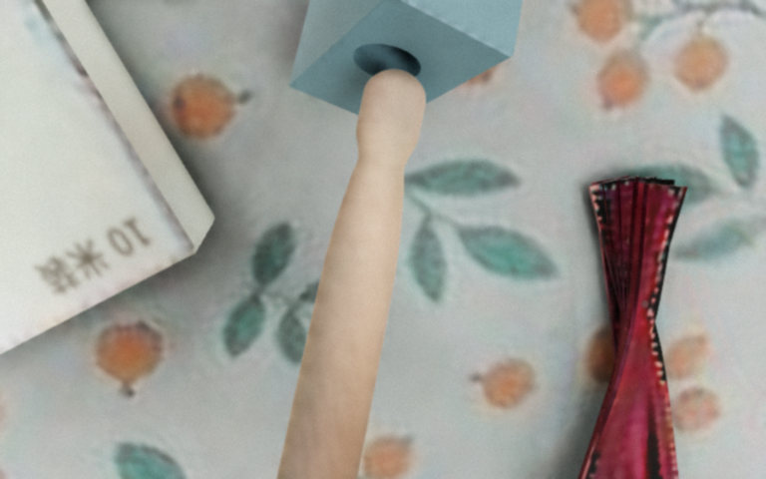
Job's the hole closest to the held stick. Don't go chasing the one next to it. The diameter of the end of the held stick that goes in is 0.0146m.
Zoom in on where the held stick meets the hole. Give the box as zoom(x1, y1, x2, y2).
zoom(240, 0, 530, 290)
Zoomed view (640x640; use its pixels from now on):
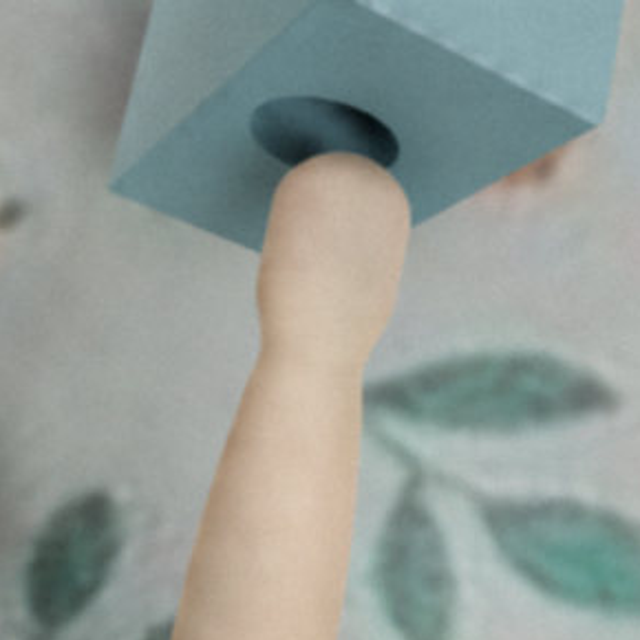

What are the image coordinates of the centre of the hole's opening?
[323, 138]

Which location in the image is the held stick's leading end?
[352, 159]

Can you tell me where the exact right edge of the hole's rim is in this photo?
[398, 155]

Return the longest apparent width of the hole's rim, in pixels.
153 px

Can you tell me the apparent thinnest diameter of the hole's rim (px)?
74 px

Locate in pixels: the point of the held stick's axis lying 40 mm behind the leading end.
[278, 522]

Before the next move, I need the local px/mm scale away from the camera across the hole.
4.5

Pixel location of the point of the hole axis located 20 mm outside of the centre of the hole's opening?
[287, 308]

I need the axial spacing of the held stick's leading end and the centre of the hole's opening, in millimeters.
3 mm

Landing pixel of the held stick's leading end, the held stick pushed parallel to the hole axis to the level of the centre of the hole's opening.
[357, 135]

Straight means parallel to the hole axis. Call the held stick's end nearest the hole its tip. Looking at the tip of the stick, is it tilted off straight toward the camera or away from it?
Toward

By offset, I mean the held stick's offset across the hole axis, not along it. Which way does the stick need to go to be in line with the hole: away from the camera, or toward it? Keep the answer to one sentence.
It needs to go away from the camera.

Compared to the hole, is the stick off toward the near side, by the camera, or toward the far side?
Toward the near side, 2 mm.

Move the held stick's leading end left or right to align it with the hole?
left
